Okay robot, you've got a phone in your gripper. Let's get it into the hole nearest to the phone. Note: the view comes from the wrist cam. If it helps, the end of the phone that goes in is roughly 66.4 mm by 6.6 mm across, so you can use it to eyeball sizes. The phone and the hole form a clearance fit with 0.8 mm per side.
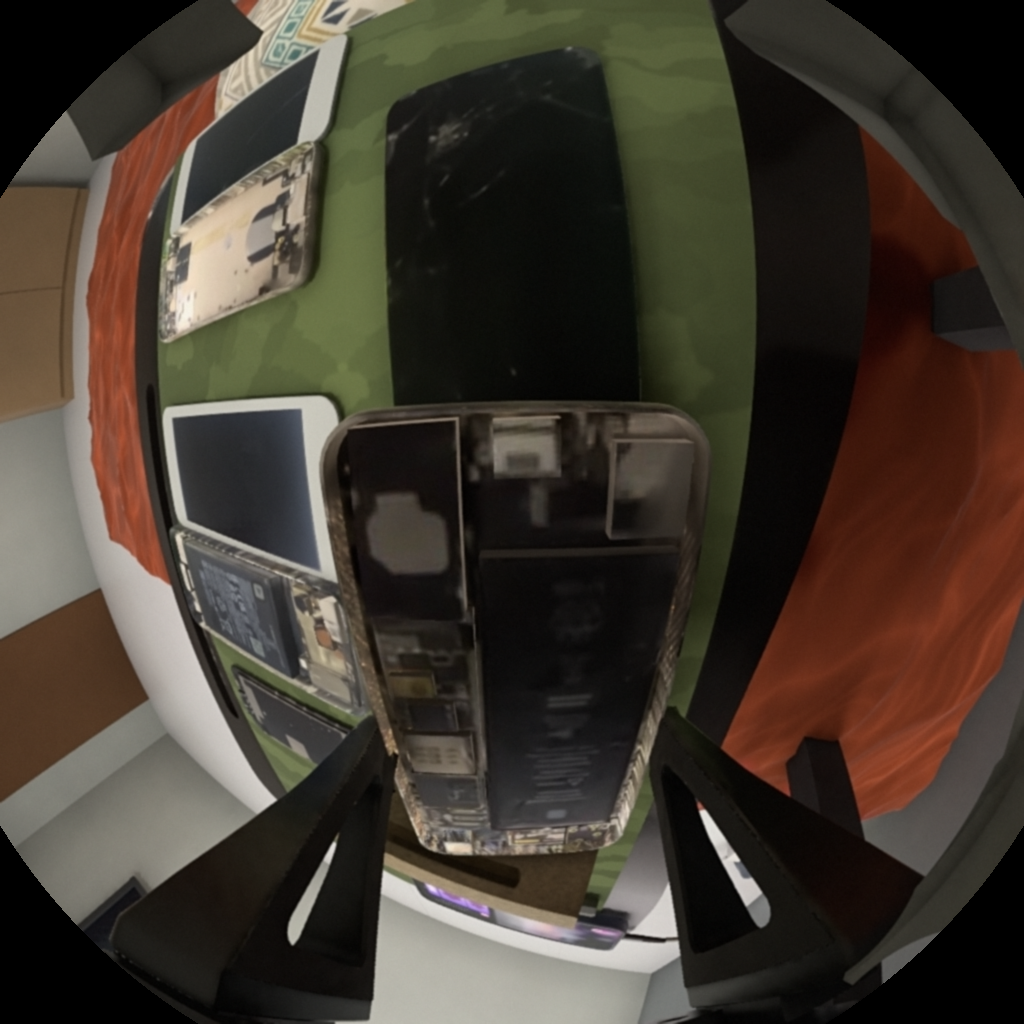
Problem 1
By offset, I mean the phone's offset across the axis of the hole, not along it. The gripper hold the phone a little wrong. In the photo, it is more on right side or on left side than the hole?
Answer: Right side

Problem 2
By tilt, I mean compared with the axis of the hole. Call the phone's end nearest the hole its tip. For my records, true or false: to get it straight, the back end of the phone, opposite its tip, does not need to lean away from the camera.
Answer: False

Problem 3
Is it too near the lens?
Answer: Yes

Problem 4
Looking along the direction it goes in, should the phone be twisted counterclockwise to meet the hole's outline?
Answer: No.
